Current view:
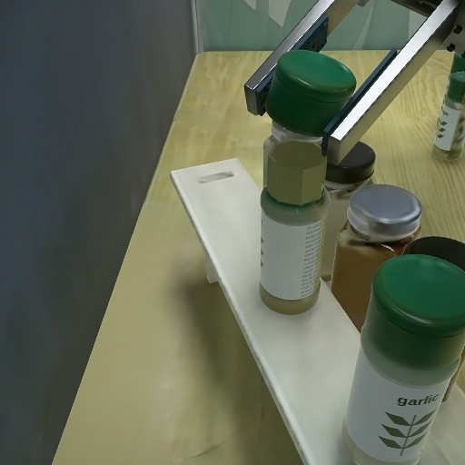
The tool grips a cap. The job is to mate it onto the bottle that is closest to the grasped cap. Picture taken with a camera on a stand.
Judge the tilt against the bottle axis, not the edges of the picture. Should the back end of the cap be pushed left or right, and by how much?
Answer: Left, 15°
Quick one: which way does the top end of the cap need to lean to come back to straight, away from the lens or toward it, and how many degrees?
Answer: Away from the lens, 3°
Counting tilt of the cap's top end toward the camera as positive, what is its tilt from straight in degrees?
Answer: 3°
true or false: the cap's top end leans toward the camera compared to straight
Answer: true
